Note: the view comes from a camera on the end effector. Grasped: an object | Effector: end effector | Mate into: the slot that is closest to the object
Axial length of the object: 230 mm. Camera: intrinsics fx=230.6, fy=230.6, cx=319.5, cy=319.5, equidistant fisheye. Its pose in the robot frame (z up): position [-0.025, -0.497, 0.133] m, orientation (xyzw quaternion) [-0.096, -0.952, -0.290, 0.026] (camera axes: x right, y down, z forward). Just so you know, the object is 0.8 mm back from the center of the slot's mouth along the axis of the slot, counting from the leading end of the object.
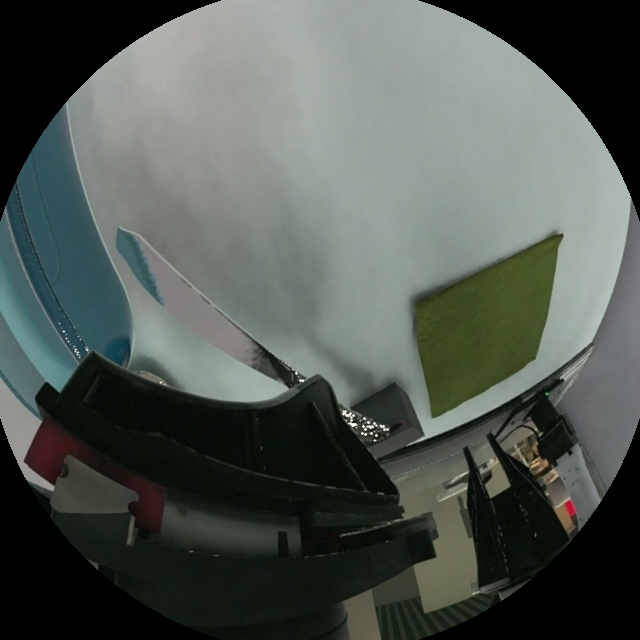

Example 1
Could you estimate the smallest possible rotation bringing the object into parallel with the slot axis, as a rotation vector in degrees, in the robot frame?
[-2, -1, -1]
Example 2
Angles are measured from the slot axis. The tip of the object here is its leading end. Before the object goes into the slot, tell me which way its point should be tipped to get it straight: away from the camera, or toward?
Away
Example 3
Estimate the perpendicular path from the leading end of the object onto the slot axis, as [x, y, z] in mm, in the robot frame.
[-5.2, -3.0, -4.5]
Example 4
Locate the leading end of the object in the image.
[384, 437]
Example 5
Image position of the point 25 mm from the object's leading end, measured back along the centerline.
[369, 429]
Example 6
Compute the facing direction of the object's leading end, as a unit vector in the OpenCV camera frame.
[0.66, 0.61, 0.44]
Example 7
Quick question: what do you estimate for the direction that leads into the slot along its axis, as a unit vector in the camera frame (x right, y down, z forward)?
[0.64, 0.60, 0.48]
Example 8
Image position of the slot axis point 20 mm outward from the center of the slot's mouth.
[378, 424]
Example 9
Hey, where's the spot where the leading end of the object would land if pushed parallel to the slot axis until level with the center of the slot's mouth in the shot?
[384, 438]
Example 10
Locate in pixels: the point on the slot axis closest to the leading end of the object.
[388, 430]
